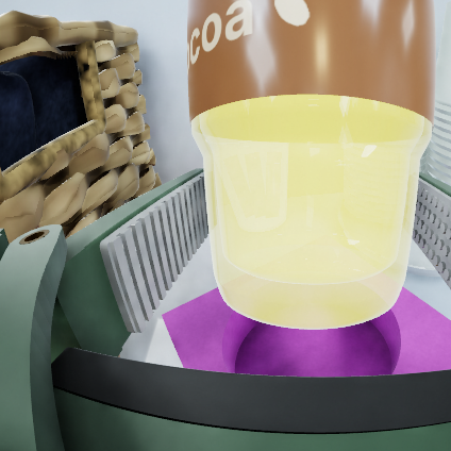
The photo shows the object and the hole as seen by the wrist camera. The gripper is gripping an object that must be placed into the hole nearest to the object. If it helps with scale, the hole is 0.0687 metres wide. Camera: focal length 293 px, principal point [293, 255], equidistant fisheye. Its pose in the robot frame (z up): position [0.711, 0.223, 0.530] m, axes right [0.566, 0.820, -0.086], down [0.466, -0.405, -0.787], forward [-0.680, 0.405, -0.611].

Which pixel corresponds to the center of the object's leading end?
[308, 292]

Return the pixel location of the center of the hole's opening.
[310, 332]

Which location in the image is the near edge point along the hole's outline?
[316, 417]

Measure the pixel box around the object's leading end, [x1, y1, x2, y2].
[225, 268, 391, 333]

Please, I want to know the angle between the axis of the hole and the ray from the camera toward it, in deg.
37

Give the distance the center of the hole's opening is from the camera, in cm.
11.3 cm

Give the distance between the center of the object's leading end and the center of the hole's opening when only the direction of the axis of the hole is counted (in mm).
13.9

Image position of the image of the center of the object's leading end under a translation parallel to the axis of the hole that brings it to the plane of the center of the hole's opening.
[310, 317]

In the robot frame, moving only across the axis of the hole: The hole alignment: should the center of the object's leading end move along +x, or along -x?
+x

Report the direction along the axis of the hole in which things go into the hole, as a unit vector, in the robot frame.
[0.00, 0.00, -1.00]

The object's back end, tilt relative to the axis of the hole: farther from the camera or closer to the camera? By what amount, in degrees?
23 deg farther

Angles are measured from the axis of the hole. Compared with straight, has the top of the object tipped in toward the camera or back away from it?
It has tipped 23 degrees back away from the camera.

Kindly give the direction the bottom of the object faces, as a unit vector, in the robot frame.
[0.28, -0.30, -0.91]

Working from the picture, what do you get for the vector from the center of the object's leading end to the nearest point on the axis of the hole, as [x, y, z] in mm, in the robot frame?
[6.3, -4.6, 0.0]

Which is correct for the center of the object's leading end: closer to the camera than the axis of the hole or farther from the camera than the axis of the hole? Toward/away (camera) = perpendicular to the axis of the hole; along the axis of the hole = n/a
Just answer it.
Farther

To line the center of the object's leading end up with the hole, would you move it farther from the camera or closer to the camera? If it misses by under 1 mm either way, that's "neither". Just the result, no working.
Closer

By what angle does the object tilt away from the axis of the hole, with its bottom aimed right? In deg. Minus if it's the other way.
-5

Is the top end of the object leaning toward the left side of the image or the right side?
Right side

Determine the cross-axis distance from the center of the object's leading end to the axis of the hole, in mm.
7.8
